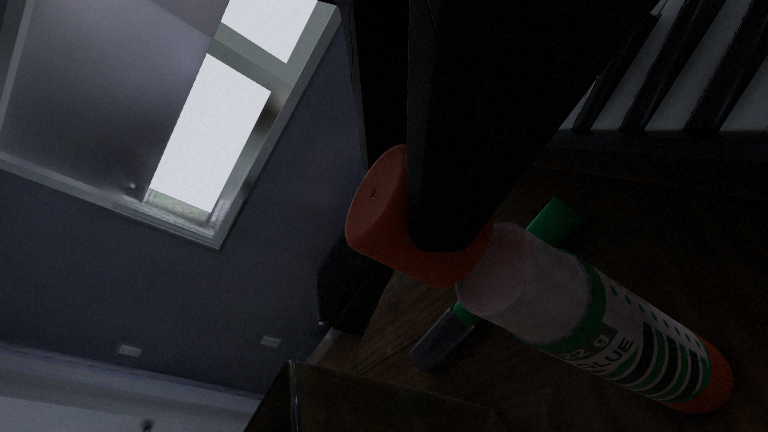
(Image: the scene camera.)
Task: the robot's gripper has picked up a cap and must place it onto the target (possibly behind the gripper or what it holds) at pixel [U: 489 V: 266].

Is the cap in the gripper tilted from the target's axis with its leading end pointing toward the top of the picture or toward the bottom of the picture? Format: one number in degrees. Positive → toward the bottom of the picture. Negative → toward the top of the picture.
0
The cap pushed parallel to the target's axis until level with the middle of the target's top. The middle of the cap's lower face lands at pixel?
(475, 249)
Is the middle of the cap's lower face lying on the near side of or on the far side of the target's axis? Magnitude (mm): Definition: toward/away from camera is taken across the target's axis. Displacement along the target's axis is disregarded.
far side, 7 mm
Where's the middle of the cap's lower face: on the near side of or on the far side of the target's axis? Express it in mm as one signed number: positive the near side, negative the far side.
-7
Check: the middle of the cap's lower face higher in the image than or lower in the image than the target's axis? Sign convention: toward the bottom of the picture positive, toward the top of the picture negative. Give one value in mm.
-2
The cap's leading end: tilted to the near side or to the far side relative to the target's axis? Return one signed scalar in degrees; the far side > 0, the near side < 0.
0
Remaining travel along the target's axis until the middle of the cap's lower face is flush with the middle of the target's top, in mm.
8 mm
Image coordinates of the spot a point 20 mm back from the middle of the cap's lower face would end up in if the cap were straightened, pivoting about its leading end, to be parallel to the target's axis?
(385, 199)
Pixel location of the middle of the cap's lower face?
(452, 236)
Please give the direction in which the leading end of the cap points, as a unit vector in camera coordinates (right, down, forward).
[0.82, 0.43, 0.39]
